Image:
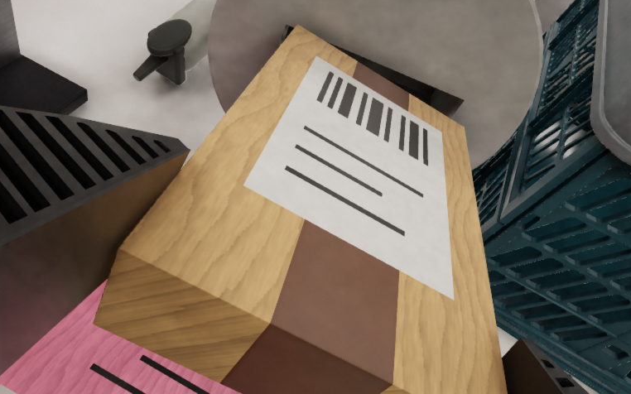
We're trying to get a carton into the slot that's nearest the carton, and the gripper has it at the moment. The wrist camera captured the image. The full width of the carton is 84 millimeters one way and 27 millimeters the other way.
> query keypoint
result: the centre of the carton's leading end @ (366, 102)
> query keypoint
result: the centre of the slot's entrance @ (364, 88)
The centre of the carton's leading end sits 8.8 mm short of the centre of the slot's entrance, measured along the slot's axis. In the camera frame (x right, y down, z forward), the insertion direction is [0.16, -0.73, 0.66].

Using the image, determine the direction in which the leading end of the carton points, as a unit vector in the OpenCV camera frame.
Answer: [0.19, -0.58, 0.79]

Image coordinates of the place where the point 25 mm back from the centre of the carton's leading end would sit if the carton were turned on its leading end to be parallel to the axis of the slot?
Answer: (361, 138)

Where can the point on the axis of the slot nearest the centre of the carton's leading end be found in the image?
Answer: (363, 99)

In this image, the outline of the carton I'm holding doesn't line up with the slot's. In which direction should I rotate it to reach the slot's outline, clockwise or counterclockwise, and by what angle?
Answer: Counterclockwise, 6.4°.

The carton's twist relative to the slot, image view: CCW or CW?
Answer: CW

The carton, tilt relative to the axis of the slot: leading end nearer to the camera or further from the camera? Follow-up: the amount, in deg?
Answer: 10.8° further

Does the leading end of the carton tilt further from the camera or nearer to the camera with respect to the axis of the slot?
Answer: Further

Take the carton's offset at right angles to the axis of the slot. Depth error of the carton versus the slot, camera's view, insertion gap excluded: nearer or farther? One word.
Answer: farther

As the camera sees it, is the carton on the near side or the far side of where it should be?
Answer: the far side

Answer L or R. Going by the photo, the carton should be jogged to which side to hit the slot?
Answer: L

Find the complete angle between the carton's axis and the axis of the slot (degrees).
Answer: 11.1
